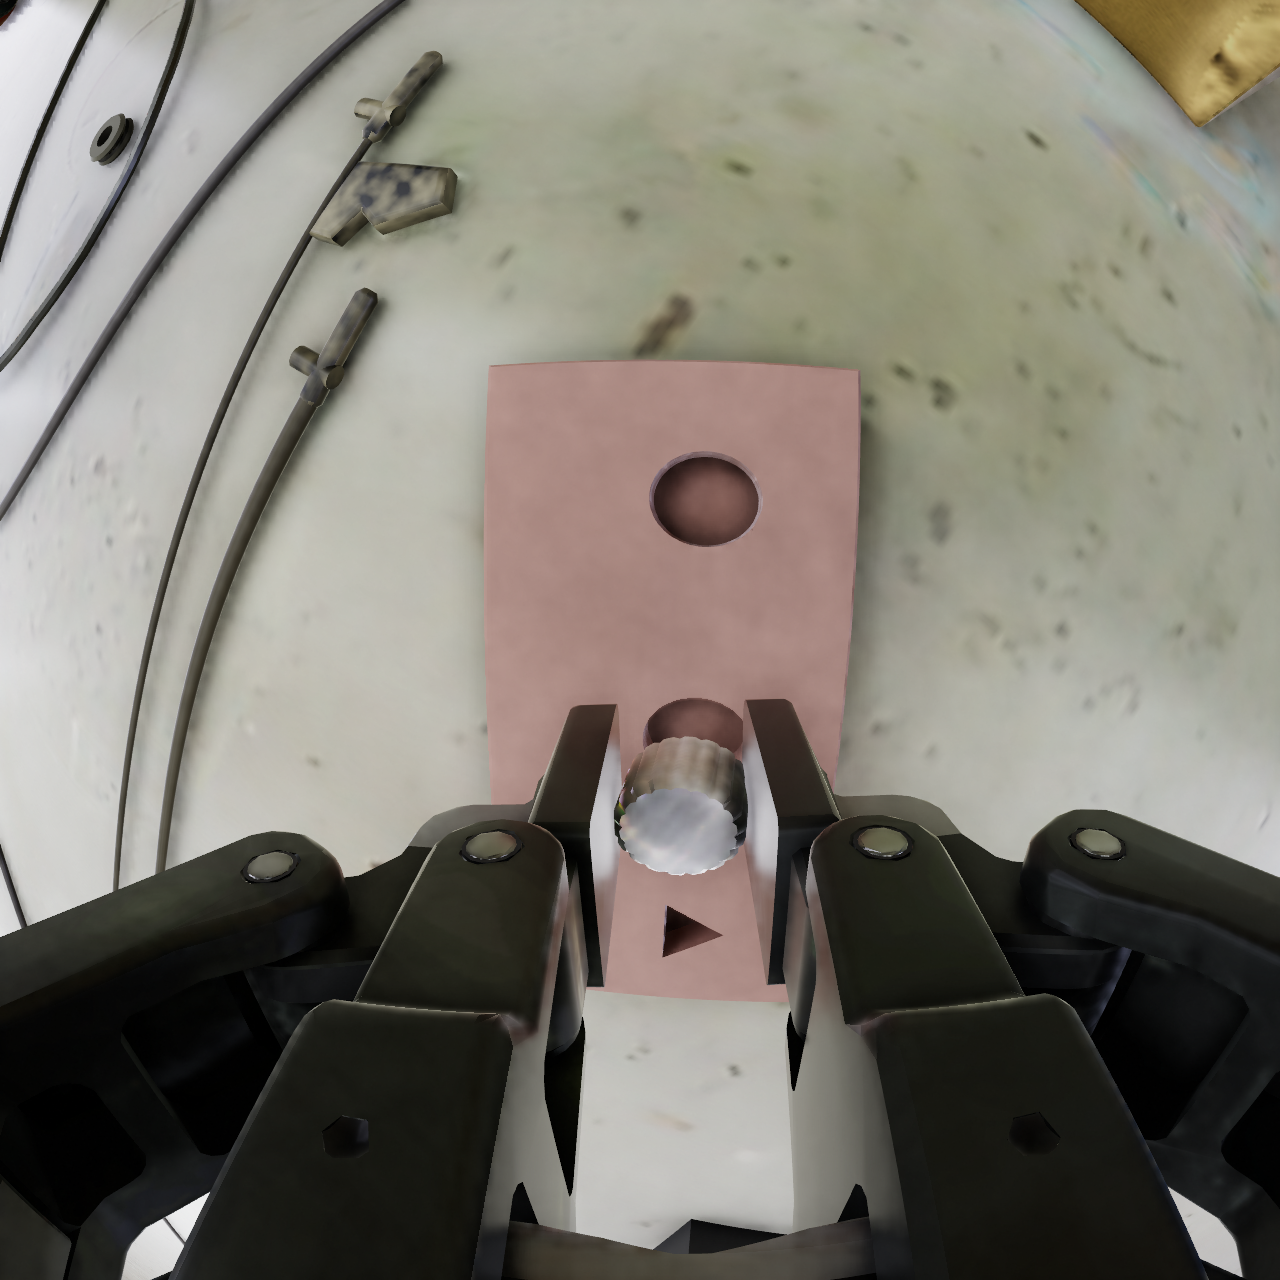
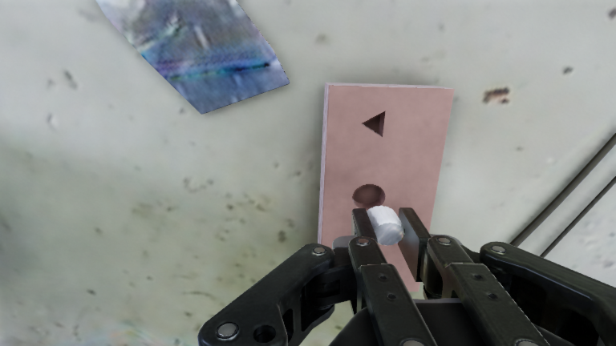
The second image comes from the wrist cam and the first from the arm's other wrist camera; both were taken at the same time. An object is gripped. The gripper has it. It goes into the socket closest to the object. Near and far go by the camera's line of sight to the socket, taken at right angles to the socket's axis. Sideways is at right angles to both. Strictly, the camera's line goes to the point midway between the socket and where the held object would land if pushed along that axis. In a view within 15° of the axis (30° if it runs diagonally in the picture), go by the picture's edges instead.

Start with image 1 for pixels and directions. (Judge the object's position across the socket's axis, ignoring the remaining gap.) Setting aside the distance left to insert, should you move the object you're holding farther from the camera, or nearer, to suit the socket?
Farther
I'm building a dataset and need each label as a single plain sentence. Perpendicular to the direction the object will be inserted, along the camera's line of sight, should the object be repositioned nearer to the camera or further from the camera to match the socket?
It should be repositioned further from the camera.
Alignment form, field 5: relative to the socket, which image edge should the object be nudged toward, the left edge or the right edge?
Right edge
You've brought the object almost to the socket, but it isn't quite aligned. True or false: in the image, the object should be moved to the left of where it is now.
False
